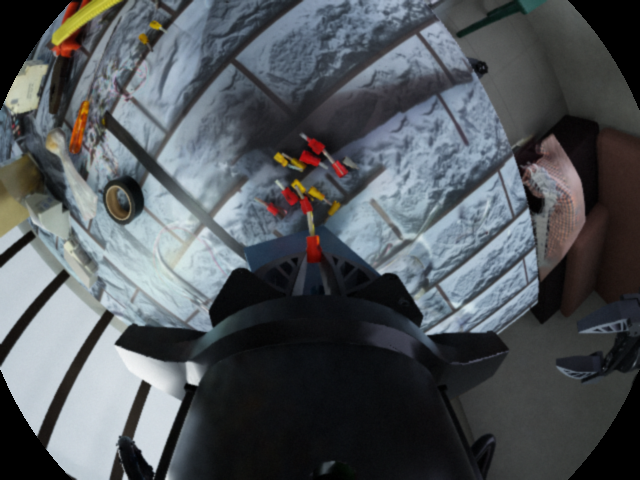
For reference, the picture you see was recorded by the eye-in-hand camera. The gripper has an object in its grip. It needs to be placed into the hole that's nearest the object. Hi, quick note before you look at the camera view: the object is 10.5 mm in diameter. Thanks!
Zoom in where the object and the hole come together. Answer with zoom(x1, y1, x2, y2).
zoom(250, 170, 400, 320)
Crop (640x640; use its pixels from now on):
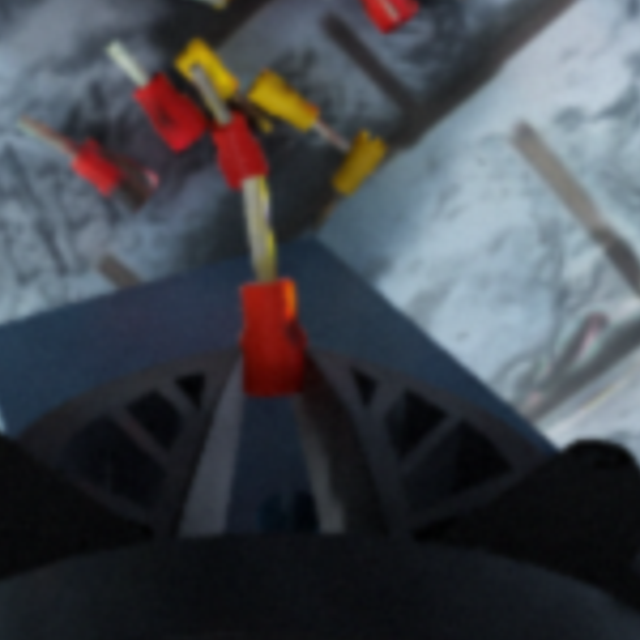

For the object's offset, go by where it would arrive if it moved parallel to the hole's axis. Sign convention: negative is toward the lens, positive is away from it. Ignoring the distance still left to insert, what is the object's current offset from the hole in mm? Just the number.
2.8

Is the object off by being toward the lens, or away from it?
Away from the lens, 2.8 mm.

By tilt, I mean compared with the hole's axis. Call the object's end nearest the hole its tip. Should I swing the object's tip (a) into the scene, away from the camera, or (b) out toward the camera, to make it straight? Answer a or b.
a

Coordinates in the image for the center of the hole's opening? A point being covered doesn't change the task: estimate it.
(290, 514)

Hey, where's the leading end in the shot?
(277, 389)

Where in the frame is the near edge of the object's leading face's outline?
(278, 396)

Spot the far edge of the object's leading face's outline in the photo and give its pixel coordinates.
(276, 383)

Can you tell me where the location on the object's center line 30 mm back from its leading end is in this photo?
(259, 193)

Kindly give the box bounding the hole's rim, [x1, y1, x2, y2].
[255, 491, 326, 538]

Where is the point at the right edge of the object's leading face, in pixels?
(311, 386)

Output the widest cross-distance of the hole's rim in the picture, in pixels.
71 px

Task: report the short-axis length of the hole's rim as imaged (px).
47 px

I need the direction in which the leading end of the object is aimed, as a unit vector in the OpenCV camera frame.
[0.09, 0.99, 0.10]

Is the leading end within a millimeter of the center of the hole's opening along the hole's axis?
No

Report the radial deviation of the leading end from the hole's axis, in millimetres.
2.8 mm
